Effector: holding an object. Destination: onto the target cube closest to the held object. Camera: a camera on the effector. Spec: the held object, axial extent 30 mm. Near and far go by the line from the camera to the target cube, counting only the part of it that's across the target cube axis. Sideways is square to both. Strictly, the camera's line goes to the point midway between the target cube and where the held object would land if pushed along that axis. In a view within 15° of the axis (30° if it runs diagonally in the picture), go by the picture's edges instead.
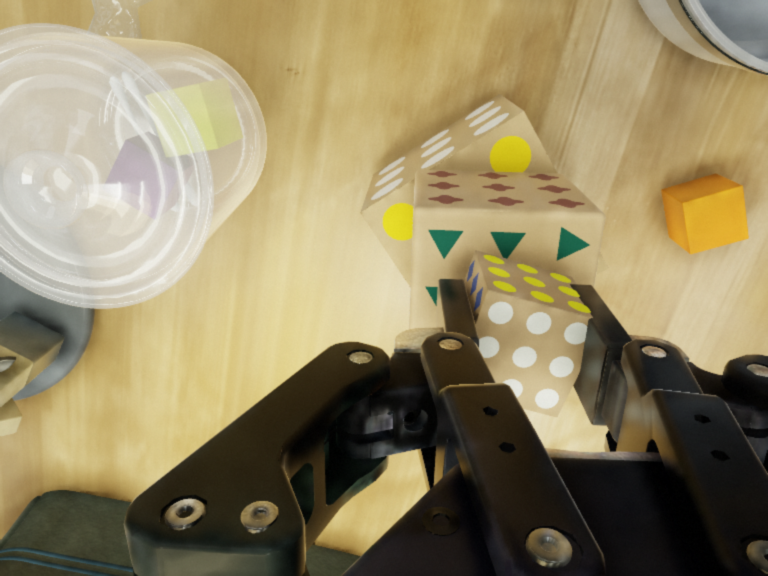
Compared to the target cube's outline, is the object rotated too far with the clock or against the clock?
with

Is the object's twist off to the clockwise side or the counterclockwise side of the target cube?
clockwise

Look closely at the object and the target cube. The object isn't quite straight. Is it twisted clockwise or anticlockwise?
clockwise

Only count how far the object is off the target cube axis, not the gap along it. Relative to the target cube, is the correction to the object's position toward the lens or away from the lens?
Toward the lens

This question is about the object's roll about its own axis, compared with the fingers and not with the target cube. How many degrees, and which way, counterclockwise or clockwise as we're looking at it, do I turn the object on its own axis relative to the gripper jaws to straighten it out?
14 degrees counterclockwise

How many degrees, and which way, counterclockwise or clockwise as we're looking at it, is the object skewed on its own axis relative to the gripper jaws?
14 degrees clockwise

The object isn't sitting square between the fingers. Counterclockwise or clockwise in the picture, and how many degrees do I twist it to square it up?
Counterclockwise, 14°
